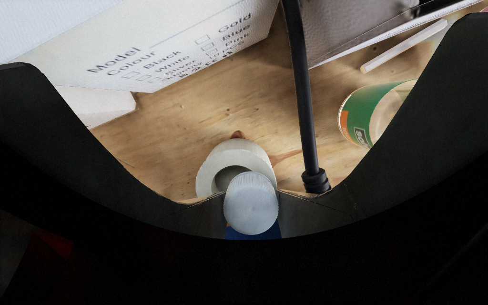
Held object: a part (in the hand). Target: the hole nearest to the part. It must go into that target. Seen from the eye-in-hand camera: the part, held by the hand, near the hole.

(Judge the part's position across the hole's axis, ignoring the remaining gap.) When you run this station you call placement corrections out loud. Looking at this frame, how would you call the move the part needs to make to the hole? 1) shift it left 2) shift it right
1
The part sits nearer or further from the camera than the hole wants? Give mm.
Further, 2 mm.
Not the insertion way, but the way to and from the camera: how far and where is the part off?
2 mm too far from the camera
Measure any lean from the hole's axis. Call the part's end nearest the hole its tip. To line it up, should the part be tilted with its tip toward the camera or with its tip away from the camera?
Tilt it 5° with its tip toward the camera.
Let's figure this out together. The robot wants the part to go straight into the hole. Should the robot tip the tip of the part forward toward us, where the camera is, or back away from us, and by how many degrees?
Forward toward us, 5 degrees.
